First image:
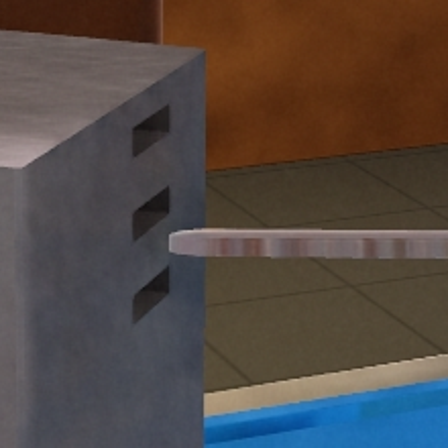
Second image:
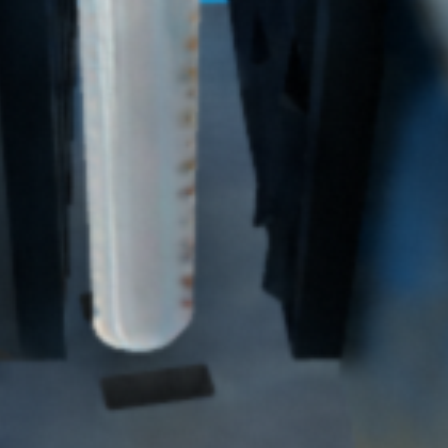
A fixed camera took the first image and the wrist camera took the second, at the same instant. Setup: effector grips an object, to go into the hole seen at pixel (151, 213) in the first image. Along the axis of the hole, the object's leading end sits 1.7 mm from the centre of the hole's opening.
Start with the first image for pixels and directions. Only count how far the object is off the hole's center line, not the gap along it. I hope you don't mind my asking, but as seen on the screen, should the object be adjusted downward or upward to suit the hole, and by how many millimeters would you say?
Upward, 2.9 mm

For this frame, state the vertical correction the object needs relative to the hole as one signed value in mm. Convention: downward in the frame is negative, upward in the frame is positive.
+2.9 mm

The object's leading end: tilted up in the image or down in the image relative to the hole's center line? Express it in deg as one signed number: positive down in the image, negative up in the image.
7

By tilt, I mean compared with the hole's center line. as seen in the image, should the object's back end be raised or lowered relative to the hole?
it should be lowered.

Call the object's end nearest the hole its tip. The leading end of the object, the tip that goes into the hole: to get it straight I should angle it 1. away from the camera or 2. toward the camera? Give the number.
1

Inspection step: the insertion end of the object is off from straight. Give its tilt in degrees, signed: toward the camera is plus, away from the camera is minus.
8°

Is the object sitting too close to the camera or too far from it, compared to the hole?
Too far

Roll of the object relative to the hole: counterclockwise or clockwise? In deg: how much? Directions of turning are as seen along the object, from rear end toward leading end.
clockwise, 11°
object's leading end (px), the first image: (169, 241)
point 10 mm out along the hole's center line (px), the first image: (235, 223)
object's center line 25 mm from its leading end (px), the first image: (390, 243)
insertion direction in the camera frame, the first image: [-0.92, -0.07, 0.38]
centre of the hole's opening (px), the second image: (157, 386)
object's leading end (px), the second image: (139, 343)
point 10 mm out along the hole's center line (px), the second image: (173, 313)
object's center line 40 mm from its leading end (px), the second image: (135, 45)
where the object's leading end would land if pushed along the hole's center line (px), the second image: (137, 355)
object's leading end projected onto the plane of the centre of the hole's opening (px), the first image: (155, 239)

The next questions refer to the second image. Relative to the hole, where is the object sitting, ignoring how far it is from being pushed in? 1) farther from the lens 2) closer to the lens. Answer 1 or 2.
1

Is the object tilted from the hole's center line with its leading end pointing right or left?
right

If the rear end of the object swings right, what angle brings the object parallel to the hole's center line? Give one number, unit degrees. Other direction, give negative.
7
